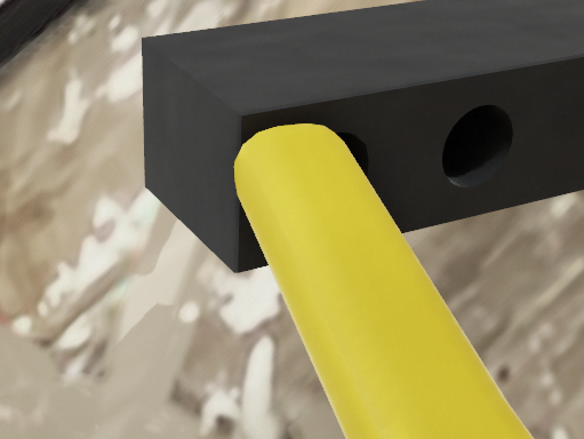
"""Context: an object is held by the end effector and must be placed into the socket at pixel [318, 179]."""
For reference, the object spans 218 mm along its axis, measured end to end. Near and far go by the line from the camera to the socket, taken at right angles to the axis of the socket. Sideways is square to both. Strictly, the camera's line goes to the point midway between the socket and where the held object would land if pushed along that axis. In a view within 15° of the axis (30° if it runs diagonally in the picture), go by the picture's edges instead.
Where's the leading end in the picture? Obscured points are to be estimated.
(285, 157)
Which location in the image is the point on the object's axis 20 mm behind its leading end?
(340, 264)
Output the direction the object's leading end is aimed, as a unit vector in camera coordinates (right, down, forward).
[-0.37, -0.74, 0.57]
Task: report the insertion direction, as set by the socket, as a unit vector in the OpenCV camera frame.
[-0.54, -0.50, 0.67]
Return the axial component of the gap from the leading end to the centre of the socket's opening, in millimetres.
8.2
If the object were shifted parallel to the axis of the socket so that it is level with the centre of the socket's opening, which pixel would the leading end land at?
(254, 133)
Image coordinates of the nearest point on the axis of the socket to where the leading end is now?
(349, 203)
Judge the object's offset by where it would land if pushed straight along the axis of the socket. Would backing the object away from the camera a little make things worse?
No
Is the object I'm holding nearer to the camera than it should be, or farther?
It's nearer than it should be.
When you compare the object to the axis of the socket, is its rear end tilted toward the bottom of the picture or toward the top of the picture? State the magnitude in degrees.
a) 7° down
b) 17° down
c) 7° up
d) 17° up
b
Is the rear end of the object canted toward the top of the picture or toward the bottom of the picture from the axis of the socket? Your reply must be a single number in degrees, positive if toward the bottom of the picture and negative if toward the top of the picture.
17
